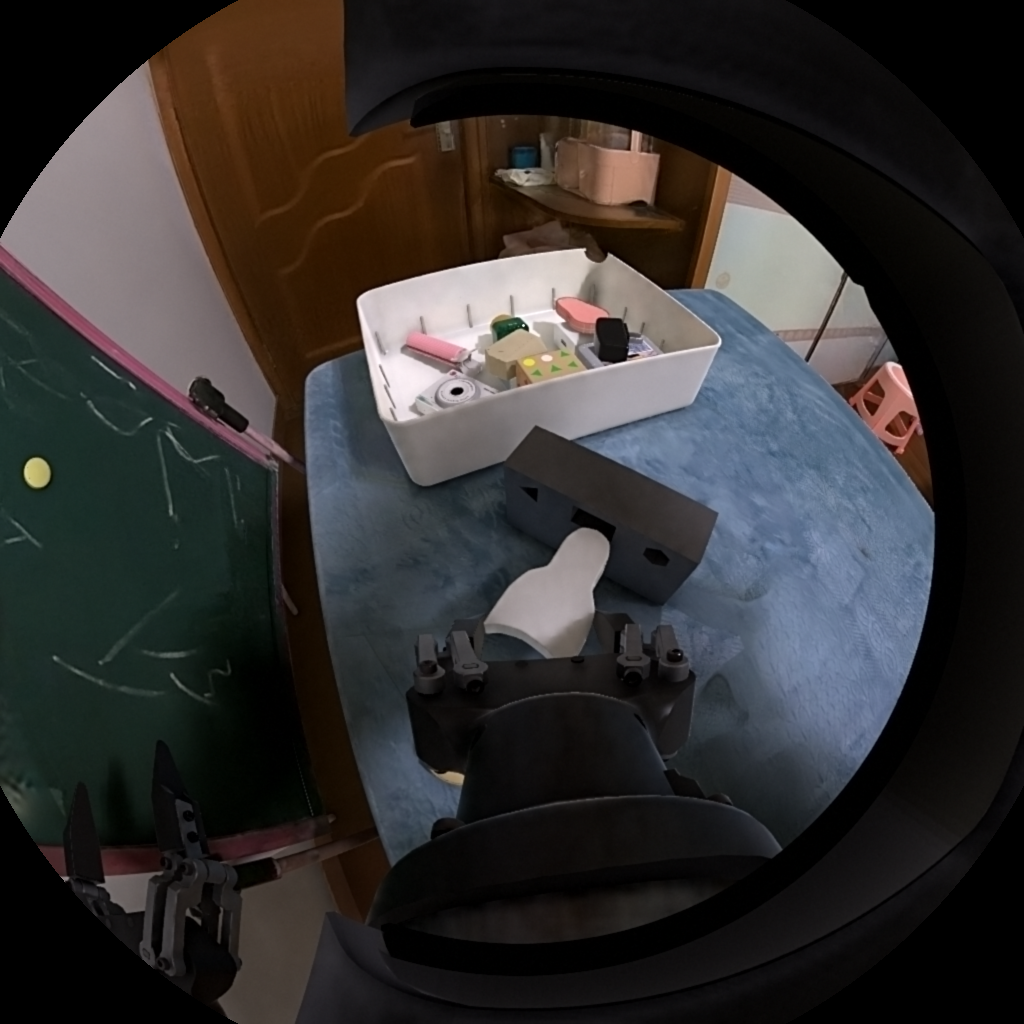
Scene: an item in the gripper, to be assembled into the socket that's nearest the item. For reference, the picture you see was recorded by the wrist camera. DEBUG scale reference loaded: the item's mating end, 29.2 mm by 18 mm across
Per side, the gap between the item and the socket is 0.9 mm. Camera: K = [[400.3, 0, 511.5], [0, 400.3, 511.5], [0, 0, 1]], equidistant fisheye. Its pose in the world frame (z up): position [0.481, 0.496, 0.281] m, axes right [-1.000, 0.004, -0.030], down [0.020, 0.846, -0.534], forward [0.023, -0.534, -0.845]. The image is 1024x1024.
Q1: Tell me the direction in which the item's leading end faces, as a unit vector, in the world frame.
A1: [-0.56, -0.83, -0.02]
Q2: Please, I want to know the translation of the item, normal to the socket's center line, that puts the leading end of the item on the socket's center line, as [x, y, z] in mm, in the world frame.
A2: [5.0, -3.3, 3.3]
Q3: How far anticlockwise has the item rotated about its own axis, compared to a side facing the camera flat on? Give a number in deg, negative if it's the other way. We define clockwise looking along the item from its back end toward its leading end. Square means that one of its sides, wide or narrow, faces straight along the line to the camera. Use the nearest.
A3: 9
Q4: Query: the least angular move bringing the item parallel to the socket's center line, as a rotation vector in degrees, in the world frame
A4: [-1, 1, 1]
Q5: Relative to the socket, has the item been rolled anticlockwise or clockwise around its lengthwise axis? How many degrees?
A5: Anticlockwise, 1 degree
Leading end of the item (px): (595, 537)
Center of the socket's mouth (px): (592, 523)
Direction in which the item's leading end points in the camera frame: [0.55, -0.70, 0.45]
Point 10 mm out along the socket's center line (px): (585, 535)
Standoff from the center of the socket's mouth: 5.8 mm
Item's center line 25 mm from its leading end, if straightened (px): (577, 567)
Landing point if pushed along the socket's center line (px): (599, 530)
